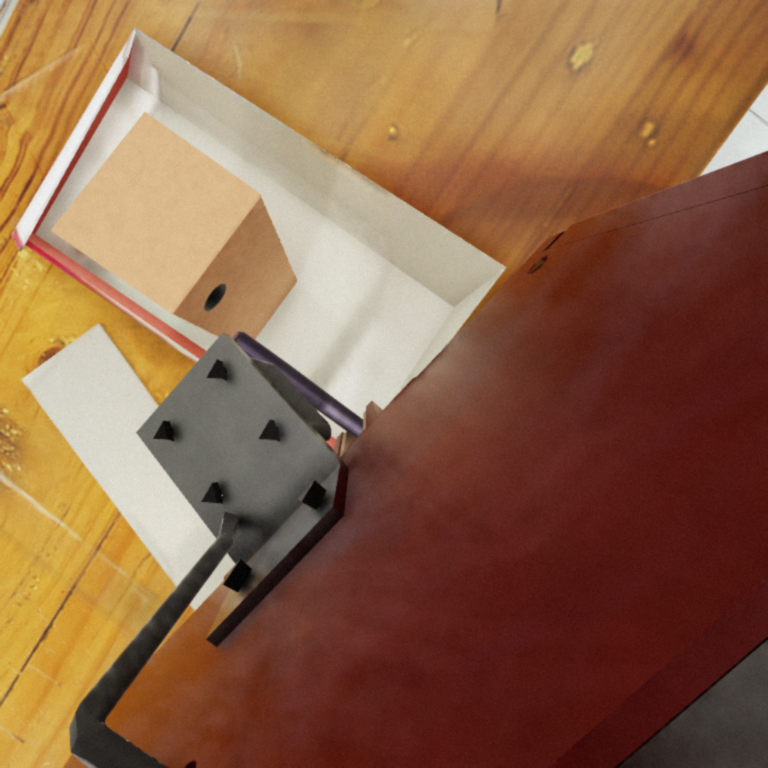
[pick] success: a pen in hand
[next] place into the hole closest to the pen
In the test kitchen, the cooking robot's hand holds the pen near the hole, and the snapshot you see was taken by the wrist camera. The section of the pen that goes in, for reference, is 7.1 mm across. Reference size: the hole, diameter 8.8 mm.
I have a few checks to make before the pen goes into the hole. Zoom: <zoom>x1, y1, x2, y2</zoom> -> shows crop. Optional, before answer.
<zoom>150, 260, 330, 440</zoom>
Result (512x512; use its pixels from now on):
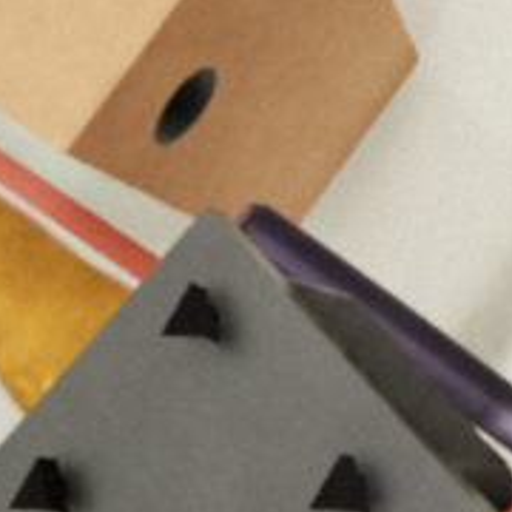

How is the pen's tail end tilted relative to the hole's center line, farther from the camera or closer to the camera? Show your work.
If it were straight, the pen would be seen about 74° from end-on
It's seen about 101° from end-on
Its tail end leans 101 - 74 = 27° farther from the camera, so its leading end points closer to the camera
Answer: Farther

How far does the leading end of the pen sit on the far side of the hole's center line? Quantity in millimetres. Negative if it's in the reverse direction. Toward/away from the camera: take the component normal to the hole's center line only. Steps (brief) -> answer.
Leading end at x=239, y=219, hole at x=185, y=107
Gap along the axis ≈ 11.9 mm
Pushed straight in, it lands at x=150, y=157
Its miss has a component of 1.5 px farther from the camera
Scale that way ≈ 3.46 px/mm
Offset = 1.5 / 3.46 = 0.4 mm
Answer: 0.4

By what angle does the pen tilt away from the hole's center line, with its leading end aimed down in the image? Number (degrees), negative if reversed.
-2
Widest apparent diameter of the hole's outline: 81 px
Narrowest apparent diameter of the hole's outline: 31 px
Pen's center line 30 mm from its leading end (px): x=445, y=369
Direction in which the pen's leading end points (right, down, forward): [-0.67, -0.56, -0.48]
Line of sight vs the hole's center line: 69°
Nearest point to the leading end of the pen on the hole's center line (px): x=275, y=169
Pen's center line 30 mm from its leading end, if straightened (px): x=463, y=374
